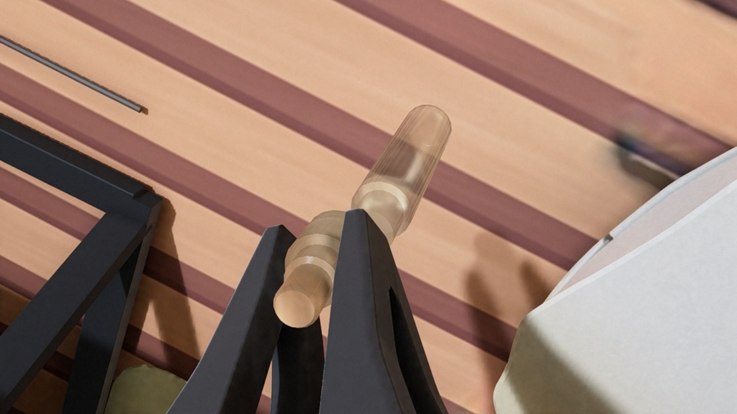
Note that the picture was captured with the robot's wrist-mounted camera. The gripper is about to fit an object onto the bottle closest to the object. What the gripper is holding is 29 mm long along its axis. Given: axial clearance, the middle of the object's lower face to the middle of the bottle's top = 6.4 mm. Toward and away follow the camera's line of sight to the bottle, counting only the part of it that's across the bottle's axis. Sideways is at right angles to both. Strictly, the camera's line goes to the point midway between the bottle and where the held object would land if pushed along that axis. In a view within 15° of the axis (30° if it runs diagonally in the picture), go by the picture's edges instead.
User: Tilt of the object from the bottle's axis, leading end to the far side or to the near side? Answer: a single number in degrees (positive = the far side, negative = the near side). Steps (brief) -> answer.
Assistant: If it were straight, the object would be seen about 33° from end-on
It's seen about 27° from end-on
Its tail end leans 33 - 27 = 6° to the near side, so its leading end points to the far side
Final answer: 6
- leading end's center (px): [337, 242]
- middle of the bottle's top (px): [368, 232]
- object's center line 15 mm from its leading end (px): [317, 273]
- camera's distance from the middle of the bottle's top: 15.0 cm
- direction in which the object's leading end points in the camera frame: [0.21, -0.33, 0.92]
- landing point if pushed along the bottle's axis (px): [347, 228]
